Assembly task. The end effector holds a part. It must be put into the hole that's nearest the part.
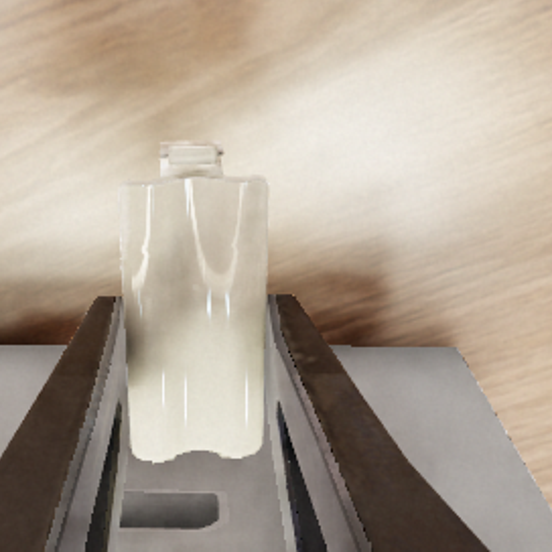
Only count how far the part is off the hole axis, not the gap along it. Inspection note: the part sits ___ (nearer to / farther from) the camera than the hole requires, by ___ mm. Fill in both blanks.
Nearer to, 7 mm

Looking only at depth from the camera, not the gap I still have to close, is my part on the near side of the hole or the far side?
It's on the near side.

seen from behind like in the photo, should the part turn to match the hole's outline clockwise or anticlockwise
clockwise

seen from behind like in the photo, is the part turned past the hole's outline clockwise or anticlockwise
anticlockwise

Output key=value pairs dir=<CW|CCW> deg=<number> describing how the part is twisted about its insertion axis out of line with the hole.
dir=CCW deg=3.6

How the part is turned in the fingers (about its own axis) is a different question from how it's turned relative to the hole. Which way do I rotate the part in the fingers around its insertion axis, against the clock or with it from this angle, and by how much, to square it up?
With the clock, 2.8°

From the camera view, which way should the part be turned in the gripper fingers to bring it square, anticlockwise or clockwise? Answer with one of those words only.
clockwise

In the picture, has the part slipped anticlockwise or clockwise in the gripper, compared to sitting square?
anticlockwise

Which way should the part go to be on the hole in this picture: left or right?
left

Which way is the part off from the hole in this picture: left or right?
right
